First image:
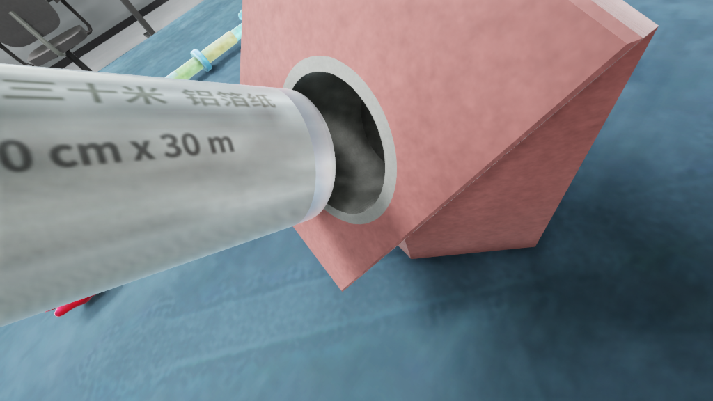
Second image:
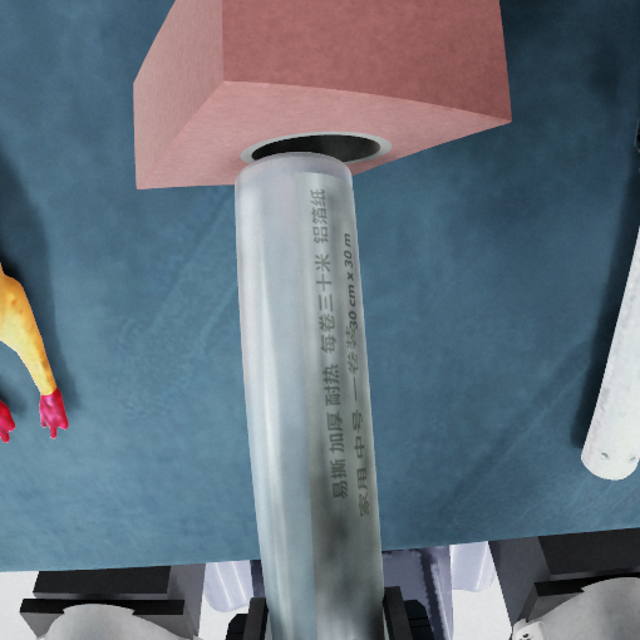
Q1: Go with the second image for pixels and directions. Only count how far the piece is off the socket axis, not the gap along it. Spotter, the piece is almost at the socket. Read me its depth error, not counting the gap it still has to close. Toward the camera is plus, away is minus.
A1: -3.5 mm
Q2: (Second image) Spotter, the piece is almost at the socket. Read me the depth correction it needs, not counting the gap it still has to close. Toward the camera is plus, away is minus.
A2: +3.5 mm
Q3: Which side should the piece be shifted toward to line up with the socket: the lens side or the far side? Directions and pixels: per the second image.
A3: the lens side
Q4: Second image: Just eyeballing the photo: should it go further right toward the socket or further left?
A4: It should go further right.
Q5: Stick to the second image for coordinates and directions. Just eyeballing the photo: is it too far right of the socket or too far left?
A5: It's too far left.
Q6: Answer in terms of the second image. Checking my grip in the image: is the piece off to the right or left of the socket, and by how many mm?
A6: Left, 8.1 mm
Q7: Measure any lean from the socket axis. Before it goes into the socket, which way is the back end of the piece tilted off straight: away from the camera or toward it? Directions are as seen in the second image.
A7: The back end is tilted 13° toward the camera.
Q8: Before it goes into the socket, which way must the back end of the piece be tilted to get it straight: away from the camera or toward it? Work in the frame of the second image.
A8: The back end must be tilted 13° away from the camera.
